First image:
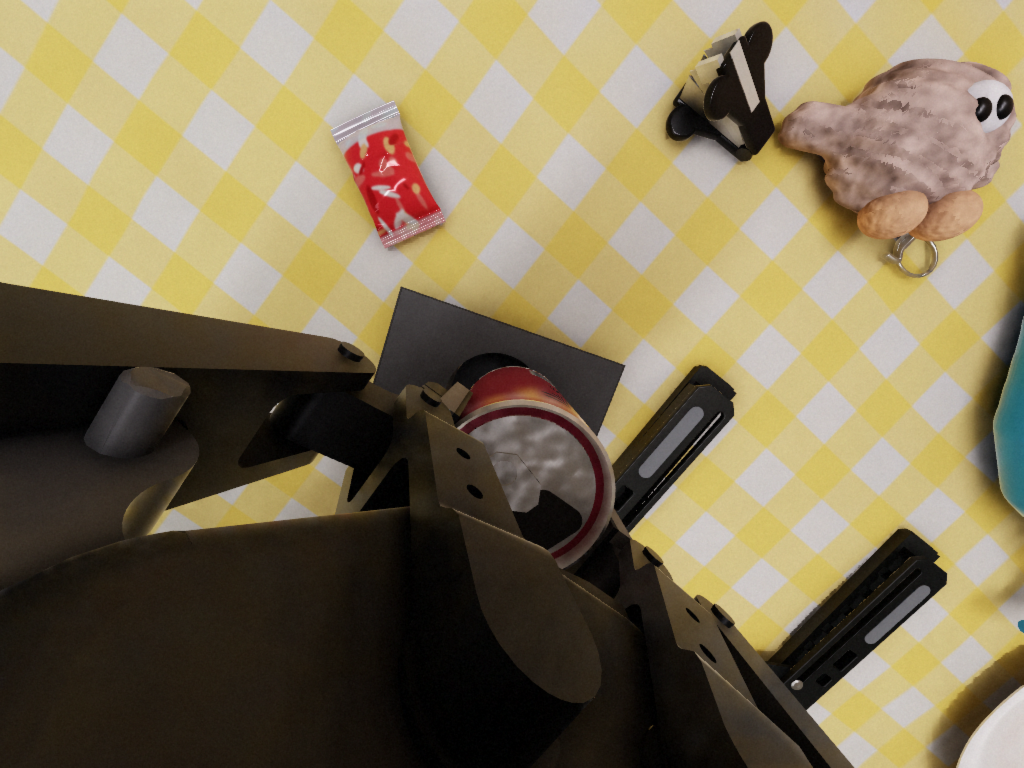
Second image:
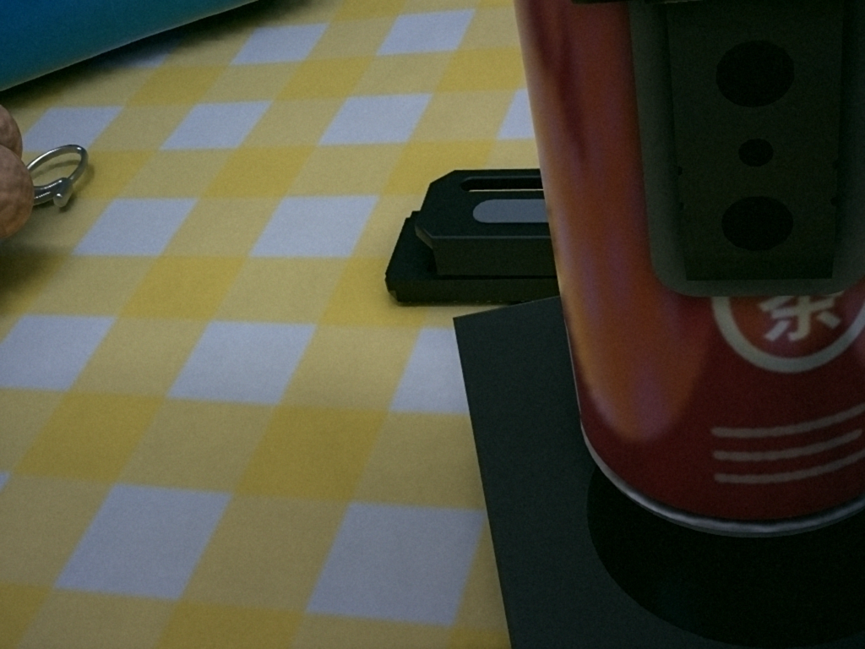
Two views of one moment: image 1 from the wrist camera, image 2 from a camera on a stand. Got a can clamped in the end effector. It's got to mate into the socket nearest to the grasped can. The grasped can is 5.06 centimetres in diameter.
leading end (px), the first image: (513, 416)
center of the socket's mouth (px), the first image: (493, 402)
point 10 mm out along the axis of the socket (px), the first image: (492, 406)
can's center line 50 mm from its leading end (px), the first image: (515, 449)
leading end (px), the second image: (747, 410)
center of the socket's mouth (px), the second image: (759, 500)
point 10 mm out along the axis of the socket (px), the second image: (758, 454)
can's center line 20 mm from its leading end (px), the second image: (744, 311)
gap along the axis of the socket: 7.8 mm
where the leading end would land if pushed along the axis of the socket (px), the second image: (747, 445)
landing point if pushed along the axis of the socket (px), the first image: (512, 412)
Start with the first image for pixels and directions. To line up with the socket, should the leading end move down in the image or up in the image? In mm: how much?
up, 5.3 mm
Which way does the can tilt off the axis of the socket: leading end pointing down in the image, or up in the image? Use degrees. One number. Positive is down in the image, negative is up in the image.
1
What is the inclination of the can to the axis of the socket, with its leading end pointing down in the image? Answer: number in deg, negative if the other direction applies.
1
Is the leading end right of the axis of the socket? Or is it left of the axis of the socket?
right
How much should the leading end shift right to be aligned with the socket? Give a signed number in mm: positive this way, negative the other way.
-10.0
